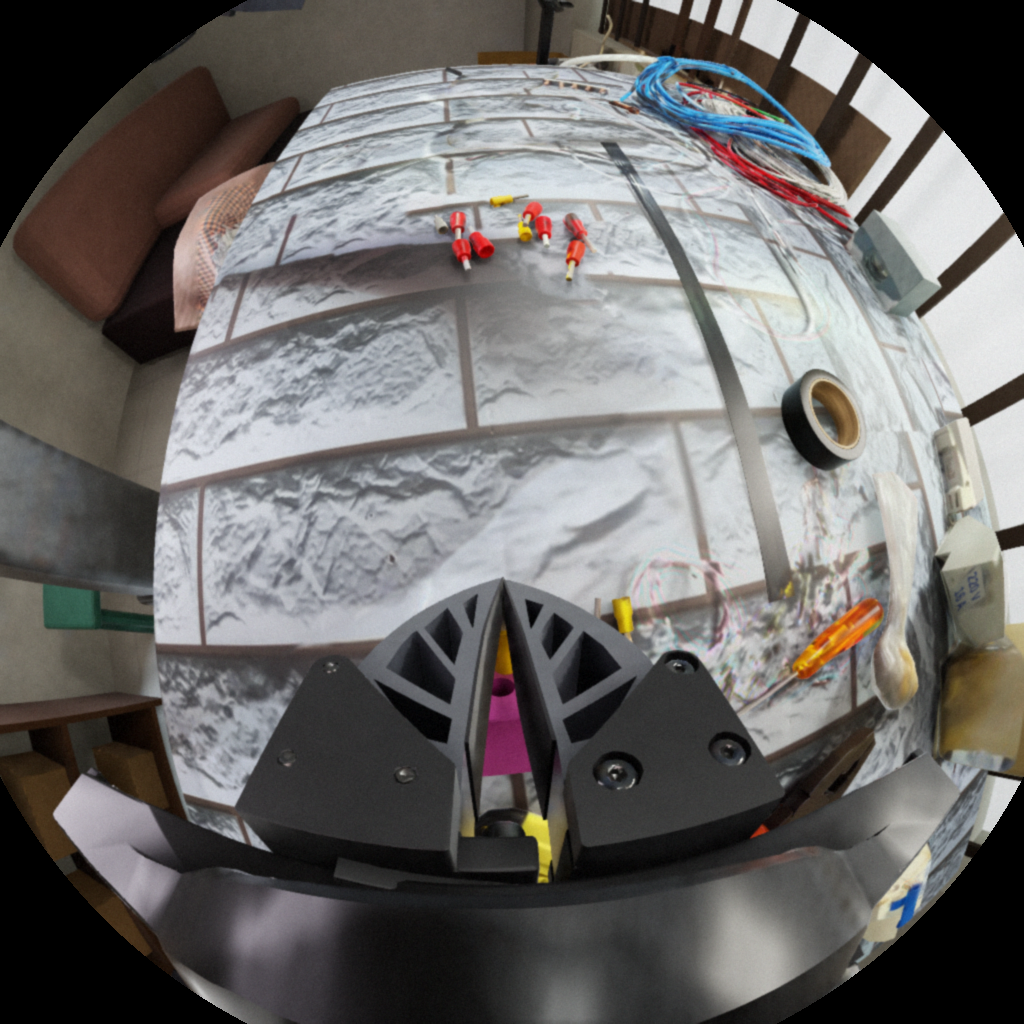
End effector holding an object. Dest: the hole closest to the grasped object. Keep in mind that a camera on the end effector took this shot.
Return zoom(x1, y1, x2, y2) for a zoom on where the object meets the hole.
zoom(440, 590, 570, 720)
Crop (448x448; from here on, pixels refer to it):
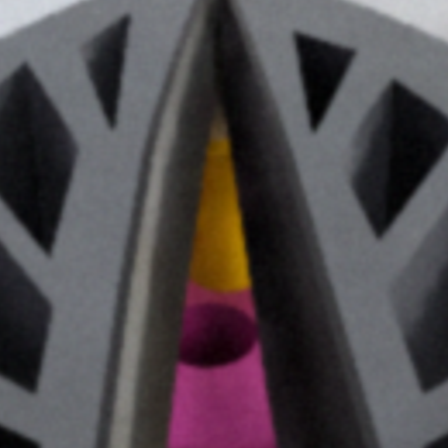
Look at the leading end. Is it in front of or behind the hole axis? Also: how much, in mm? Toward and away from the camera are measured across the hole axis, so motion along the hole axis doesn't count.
Behind, 8.9 mm
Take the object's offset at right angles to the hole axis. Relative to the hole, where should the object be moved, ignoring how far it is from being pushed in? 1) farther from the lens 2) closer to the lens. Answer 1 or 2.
2
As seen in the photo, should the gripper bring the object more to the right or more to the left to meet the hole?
It should bring it more to the left.
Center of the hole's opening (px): (208, 334)
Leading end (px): (226, 267)
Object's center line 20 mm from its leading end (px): (216, 93)
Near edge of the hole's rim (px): (210, 368)
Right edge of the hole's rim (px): (258, 332)
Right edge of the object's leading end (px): (268, 264)
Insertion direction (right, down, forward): [0.03, 0.96, 0.29]
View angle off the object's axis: 51°
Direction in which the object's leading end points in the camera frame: [0.04, 0.96, 0.29]
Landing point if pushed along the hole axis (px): (226, 273)
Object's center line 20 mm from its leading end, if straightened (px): (218, 93)
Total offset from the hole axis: 9.1 mm
